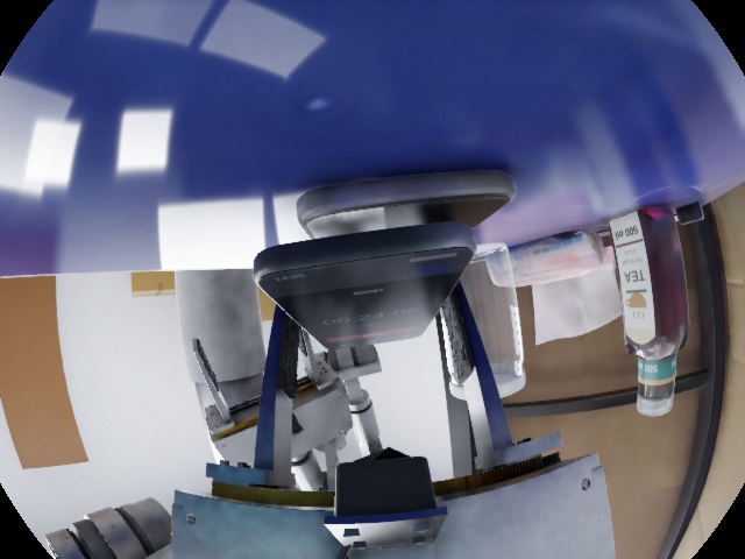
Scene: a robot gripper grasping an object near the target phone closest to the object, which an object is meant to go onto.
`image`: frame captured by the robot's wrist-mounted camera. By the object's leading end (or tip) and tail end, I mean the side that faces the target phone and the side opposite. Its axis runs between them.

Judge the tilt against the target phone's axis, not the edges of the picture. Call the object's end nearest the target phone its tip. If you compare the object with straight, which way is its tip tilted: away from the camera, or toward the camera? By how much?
Away from the camera, 17.7 degrees
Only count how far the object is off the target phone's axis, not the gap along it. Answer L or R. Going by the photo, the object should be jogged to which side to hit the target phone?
R
